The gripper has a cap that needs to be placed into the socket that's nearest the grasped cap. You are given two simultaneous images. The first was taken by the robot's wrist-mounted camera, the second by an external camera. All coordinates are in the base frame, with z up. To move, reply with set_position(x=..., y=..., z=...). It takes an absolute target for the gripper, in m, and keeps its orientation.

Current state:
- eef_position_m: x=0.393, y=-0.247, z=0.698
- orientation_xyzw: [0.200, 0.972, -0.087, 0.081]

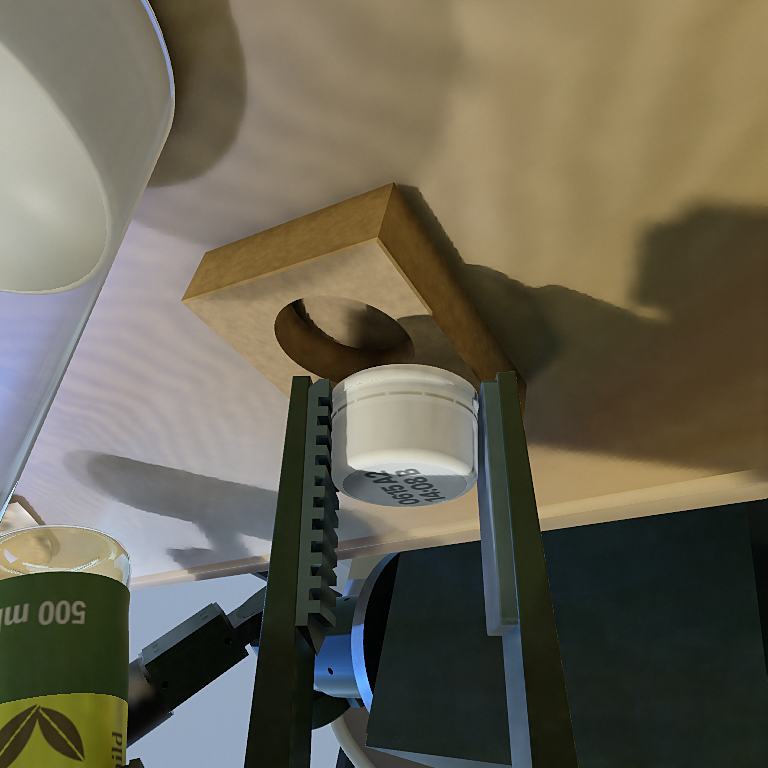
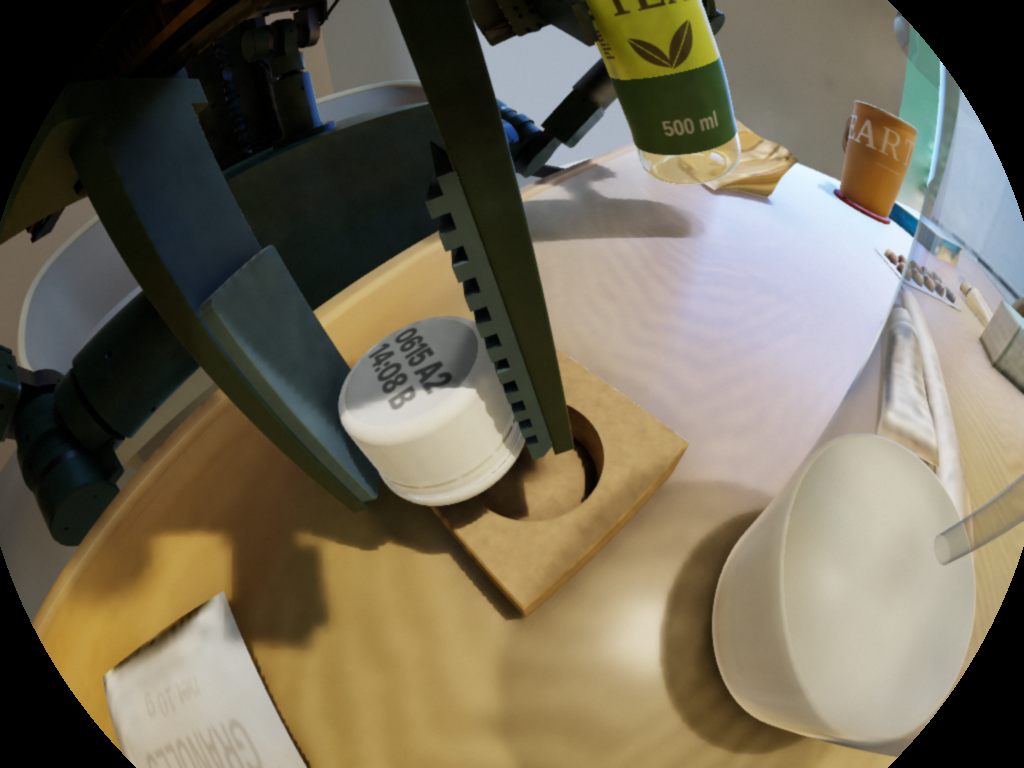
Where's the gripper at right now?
x=0.393, y=-0.247, z=0.698

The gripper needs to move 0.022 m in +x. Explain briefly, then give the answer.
Now at x=0.393, y=-0.247, z=0.698
Move by x=0.022, y=0.000, z=0.000
x: 0.393 + 0.022 = 0.415
y: -0.247 + 0.000 = -0.247
z: 0.698 + 0.000 = 0.698
Answer: set_position(x=0.415, y=-0.247, z=0.698)
